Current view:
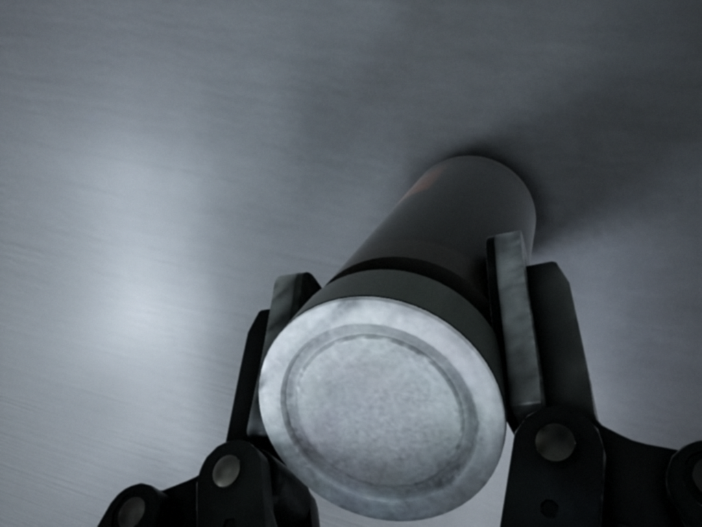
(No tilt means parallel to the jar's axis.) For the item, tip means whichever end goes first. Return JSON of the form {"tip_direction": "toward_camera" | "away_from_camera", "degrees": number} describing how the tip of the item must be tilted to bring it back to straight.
{"tip_direction": "toward_camera", "degrees": 3.6}
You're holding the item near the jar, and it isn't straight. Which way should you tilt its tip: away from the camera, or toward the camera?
toward
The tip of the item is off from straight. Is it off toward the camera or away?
away
